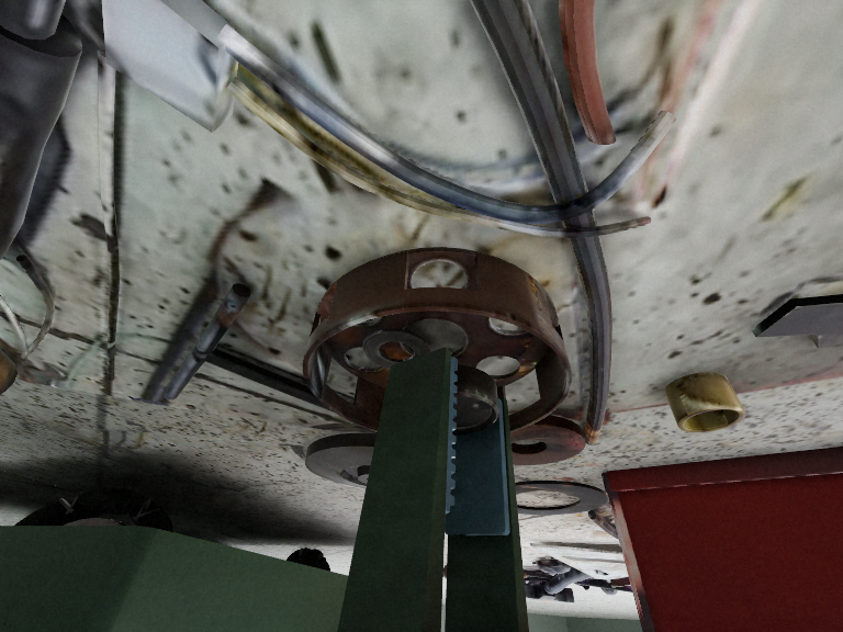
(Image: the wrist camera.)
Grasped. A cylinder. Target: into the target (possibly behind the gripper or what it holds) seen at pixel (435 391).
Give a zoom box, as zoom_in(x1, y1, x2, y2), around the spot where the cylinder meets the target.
zoom_in(210, 110, 710, 610)
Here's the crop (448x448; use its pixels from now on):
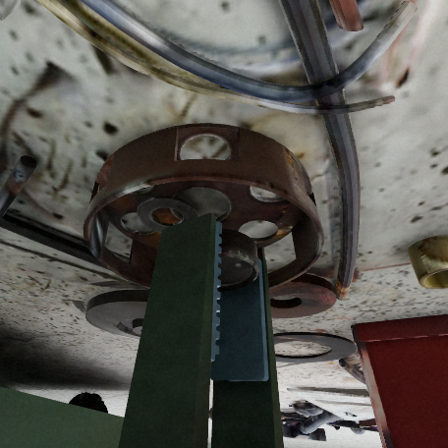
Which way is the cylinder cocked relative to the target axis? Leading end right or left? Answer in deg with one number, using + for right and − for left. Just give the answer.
0
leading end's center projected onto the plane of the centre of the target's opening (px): (216, 247)
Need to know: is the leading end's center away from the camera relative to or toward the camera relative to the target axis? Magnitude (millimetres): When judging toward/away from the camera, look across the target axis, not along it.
toward, 4 mm
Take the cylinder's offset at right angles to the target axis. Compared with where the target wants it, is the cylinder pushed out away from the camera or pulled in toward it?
Pulled in
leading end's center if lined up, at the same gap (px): (201, 253)
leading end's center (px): (216, 249)
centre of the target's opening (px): (202, 251)
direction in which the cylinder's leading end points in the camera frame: [0.05, -0.76, 0.65]
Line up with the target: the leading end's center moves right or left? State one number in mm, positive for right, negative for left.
-6
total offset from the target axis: 8 mm
